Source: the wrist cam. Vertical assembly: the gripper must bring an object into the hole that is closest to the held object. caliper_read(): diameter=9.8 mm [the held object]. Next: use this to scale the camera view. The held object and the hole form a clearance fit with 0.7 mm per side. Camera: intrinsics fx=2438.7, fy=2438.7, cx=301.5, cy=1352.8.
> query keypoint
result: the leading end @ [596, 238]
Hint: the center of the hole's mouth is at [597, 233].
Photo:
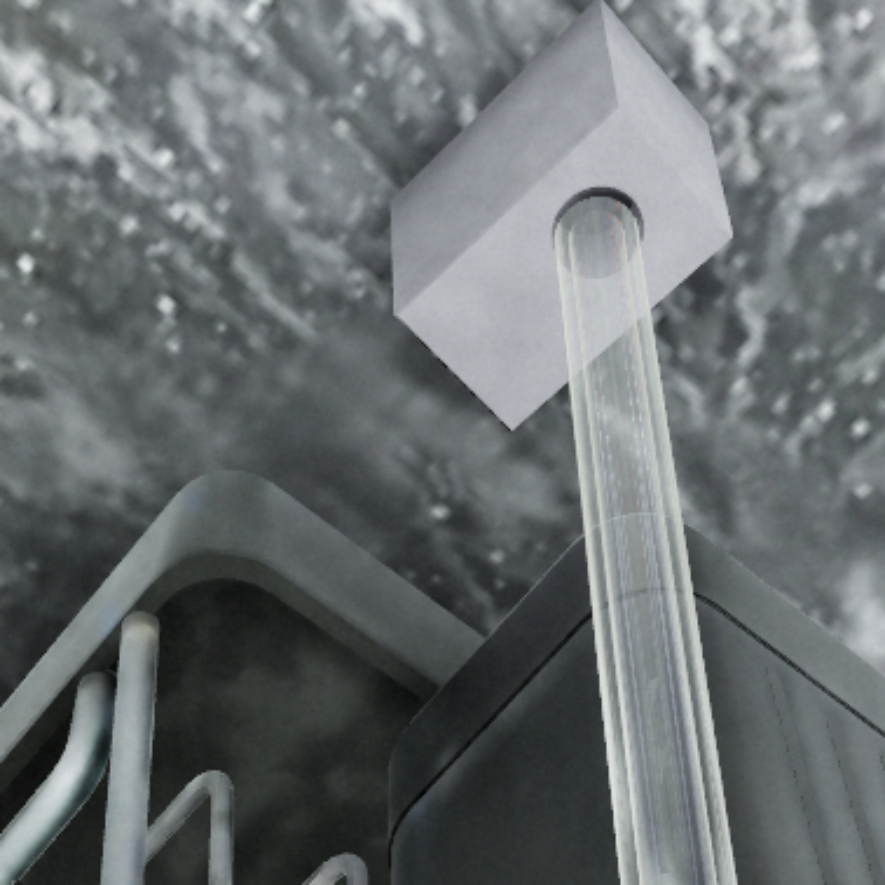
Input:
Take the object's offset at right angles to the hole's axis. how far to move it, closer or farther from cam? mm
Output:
farther, 4.3 mm
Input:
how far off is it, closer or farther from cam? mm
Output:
closer, 4.3 mm
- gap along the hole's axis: 10.4 mm
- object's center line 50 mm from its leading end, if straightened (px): [628, 457]
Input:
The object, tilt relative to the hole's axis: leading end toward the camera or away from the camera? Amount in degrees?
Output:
toward, 1°
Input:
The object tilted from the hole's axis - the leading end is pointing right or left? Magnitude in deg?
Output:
right, 1°
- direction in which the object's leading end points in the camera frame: [0.02, -0.77, 0.64]
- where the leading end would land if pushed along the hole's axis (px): [590, 199]
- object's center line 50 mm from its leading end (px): [624, 462]
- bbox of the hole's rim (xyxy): [551, 186, 644, 278]
